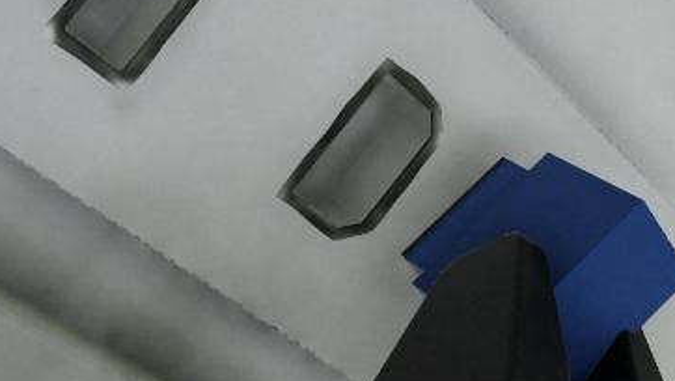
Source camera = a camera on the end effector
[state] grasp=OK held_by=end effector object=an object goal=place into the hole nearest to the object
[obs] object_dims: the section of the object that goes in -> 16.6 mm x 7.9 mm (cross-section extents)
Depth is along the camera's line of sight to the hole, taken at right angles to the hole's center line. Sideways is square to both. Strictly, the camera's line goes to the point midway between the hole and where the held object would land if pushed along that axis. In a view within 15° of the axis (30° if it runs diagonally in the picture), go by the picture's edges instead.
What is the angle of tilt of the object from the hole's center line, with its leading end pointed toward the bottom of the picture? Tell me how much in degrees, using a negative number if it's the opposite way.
1
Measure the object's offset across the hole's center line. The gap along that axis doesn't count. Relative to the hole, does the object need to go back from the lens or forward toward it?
Forward toward the lens, 2 mm.
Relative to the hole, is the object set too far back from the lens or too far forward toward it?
Too far back from the lens, 2 mm.
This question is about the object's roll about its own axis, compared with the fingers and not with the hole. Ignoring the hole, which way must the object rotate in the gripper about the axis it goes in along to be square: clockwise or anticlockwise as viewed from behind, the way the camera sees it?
anticlockwise
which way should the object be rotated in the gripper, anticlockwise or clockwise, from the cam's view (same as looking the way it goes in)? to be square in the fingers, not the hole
anticlockwise
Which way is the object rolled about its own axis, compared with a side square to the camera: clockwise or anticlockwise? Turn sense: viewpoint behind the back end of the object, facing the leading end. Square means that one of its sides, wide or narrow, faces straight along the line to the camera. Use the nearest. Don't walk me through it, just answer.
clockwise
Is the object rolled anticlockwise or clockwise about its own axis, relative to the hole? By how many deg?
10 degrees clockwise
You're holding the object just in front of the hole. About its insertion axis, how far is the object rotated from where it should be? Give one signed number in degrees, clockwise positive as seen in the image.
+10°
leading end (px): (469, 227)
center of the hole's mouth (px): (370, 156)
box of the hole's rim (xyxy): [294, 74, 433, 228]
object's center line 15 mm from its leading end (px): (538, 271)
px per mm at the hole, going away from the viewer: 6.6
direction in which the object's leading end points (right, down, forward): [-0.51, -0.33, 0.79]
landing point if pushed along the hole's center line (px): (382, 165)
